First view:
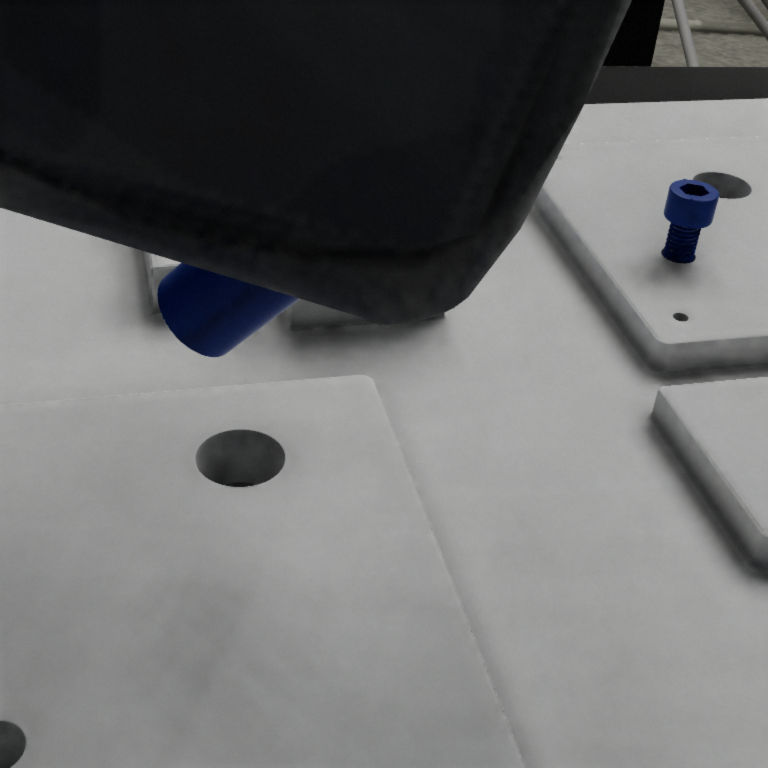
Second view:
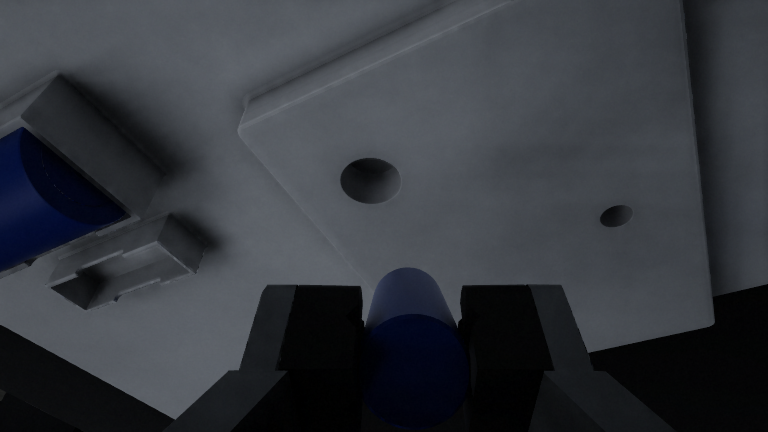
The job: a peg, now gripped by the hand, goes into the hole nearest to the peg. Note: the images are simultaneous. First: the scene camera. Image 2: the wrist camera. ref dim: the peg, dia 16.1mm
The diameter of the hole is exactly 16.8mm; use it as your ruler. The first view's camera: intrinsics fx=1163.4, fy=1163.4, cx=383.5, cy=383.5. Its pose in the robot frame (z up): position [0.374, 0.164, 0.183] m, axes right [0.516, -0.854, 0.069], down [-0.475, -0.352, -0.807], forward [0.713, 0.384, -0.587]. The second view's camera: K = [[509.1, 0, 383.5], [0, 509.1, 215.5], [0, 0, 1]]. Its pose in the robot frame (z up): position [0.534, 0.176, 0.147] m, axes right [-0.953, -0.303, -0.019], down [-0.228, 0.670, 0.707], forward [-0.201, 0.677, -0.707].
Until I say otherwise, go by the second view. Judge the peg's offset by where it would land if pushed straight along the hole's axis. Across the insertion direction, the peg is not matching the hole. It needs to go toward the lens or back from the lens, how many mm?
Toward the lens, 4.2 mm.
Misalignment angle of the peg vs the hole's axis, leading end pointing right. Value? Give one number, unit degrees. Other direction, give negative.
1
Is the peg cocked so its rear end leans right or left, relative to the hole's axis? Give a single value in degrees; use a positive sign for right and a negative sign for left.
-1
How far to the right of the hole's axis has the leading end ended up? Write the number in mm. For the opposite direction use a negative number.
9.9
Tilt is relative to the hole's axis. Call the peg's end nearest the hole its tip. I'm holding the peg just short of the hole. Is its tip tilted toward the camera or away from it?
Away from the camera.
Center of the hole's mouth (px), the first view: [240, 457]
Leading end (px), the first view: [195, 315]
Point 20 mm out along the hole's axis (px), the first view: [239, 371]
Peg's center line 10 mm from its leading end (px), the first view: [234, 285]
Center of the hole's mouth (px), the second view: [370, 182]
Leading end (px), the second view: [407, 301]
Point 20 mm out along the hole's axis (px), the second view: [367, 234]
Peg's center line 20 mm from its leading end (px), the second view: [409, 322]
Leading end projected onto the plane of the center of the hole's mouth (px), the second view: [405, 194]
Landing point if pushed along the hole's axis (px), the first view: [200, 485]
